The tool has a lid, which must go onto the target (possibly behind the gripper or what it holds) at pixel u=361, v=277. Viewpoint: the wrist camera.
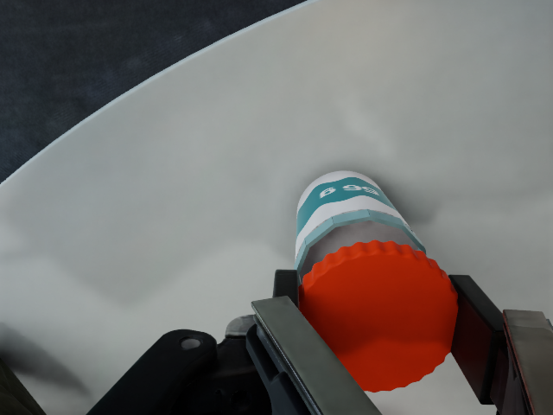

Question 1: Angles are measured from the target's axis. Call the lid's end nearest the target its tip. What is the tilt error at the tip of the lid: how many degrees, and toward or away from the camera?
4.1° away from the camera
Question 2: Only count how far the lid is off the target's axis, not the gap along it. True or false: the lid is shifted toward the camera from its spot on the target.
False
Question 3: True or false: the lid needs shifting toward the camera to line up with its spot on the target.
True
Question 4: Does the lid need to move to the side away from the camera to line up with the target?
No
